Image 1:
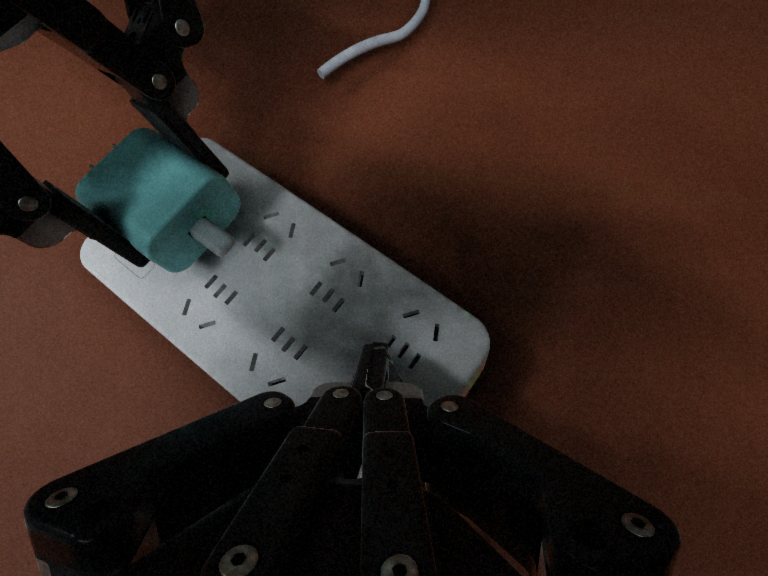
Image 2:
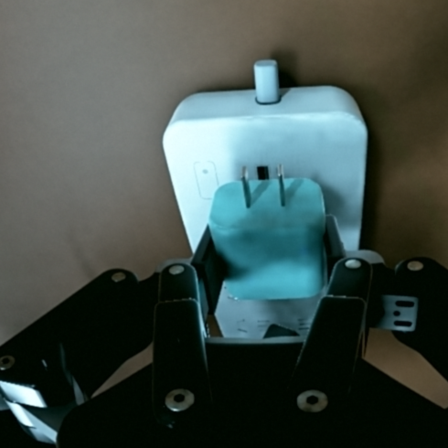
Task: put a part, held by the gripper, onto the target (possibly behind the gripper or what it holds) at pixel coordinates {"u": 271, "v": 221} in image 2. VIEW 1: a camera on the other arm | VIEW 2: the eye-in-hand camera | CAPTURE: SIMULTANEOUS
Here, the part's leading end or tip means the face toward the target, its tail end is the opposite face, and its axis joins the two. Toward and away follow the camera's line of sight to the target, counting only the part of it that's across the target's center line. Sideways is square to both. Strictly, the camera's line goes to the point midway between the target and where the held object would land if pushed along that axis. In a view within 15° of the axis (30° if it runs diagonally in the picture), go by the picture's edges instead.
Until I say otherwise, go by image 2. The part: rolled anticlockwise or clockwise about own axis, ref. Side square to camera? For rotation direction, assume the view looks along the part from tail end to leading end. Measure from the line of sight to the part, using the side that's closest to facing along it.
anticlockwise
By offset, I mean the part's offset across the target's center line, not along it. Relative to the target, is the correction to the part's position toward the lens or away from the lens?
Away from the lens
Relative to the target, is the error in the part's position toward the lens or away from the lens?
Toward the lens
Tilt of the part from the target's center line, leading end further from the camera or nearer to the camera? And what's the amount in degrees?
0°
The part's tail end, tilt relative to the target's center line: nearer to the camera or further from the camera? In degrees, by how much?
0°
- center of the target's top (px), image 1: [213, 246]
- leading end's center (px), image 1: [181, 217]
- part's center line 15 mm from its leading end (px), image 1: [161, 199]
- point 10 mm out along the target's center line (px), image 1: [202, 236]
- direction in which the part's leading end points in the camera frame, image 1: [0.06, 0.32, 0.95]
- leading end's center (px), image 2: [271, 216]
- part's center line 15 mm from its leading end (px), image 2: [271, 242]
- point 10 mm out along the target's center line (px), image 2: [271, 236]
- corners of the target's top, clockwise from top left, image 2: [157, 124], [369, 113], [356, 284], [205, 291]
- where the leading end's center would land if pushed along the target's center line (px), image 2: [271, 199]
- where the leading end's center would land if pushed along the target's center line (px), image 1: [194, 229]
